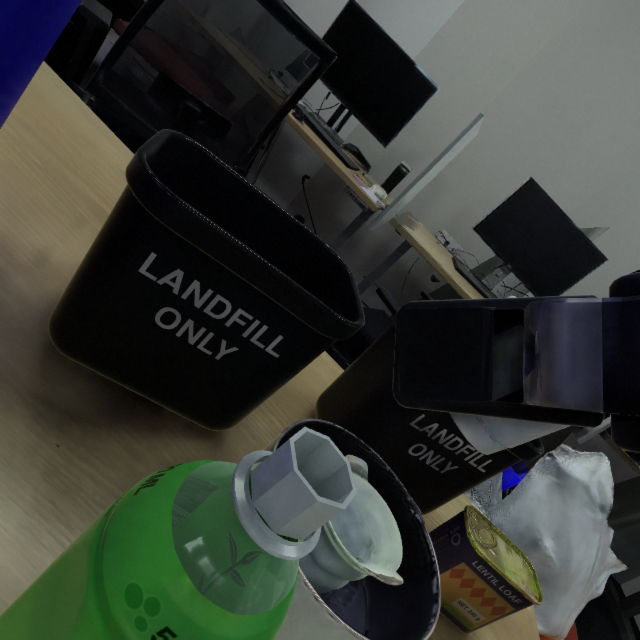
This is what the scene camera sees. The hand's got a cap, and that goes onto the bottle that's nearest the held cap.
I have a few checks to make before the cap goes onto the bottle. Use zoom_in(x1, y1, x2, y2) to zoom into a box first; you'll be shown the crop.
zoom_in(240, 270, 570, 600)
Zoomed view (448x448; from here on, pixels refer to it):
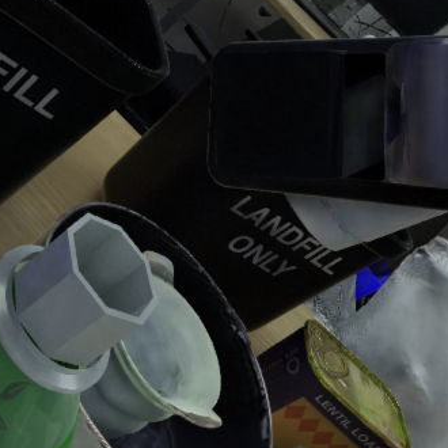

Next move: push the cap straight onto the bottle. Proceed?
No. Swing the cap's rear end 13.1 degrees up in the image, pivoting on its leading end. Shift the cap 6 mm up in the image. Then push it straight on.

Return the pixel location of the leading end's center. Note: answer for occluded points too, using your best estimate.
(298, 166)

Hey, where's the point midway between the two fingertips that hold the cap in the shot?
(252, 124)

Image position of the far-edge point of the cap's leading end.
(314, 151)

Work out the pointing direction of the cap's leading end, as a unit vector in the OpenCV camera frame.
[-0.77, 0.45, 0.45]

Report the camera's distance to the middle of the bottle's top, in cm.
13.0 cm

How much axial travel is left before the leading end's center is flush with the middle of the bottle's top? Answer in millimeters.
42 mm

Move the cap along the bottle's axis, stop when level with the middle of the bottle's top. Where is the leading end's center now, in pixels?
(132, 290)

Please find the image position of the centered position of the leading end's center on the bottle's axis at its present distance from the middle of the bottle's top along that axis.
(275, 139)
